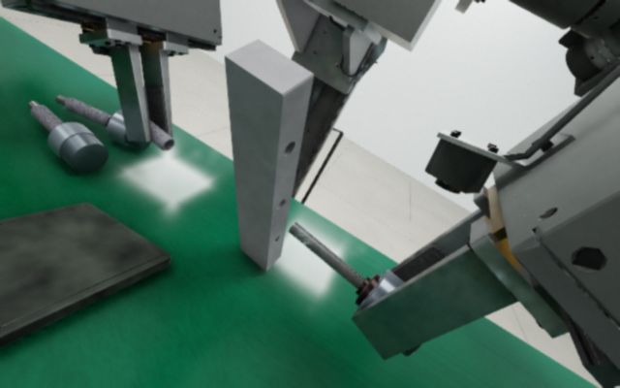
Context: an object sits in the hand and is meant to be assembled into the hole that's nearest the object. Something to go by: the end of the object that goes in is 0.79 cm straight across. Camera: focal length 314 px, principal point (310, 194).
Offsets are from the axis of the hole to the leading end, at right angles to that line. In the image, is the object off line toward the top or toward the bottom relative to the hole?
Toward the bottom
